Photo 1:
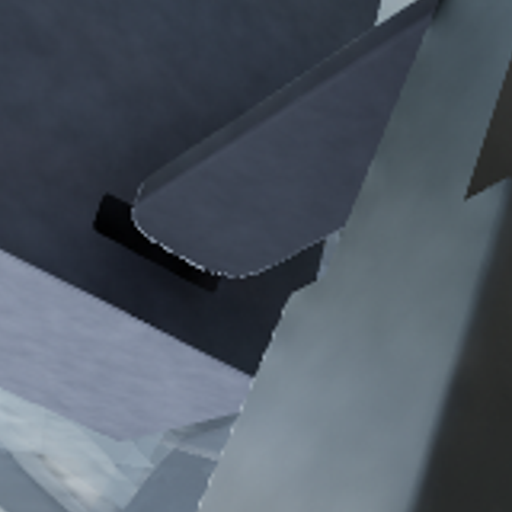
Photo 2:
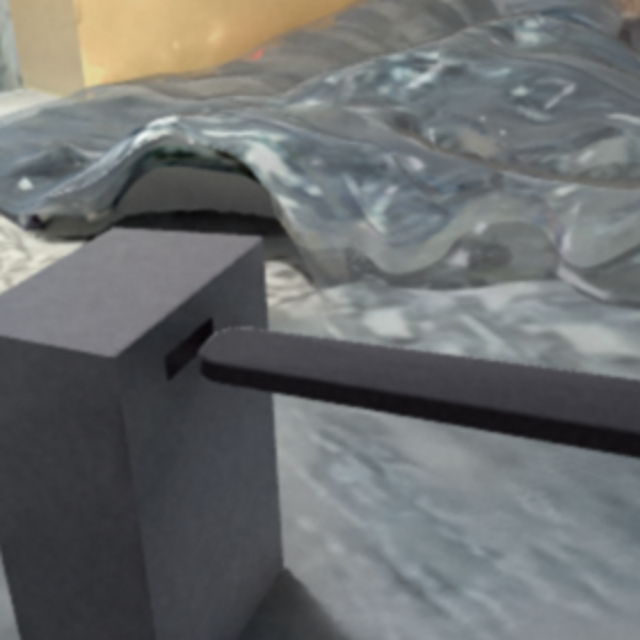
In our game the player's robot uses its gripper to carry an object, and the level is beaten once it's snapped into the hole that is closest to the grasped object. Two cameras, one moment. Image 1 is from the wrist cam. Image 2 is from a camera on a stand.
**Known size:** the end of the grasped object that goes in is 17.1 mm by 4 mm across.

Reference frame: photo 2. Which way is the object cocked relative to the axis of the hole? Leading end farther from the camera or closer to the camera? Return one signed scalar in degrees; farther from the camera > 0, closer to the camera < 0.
-5
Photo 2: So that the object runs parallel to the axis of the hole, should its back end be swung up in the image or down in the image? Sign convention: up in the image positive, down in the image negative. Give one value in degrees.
-1
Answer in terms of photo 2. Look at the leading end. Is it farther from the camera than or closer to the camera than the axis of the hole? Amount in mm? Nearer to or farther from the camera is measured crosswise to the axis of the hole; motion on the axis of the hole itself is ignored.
0 mm
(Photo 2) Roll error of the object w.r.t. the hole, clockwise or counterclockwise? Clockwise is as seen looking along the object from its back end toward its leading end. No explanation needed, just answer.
clockwise
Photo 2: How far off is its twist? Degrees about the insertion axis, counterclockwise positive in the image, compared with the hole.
-4
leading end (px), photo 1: (177, 240)
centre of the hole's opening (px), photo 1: (160, 243)
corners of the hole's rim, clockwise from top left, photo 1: (105, 190), (225, 257), (215, 295), (91, 229)
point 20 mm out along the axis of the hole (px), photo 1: (266, 201)
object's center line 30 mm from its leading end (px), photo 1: (330, 151)
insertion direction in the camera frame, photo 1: [-0.69, 0.36, 0.62]
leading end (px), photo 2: (206, 349)
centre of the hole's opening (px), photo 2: (190, 347)
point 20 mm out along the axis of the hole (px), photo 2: (298, 366)
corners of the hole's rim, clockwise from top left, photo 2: (164, 357), (212, 315), (214, 339), (167, 382)
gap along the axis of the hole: 3 mm
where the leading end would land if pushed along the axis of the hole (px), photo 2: (190, 346)
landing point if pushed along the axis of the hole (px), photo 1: (161, 246)
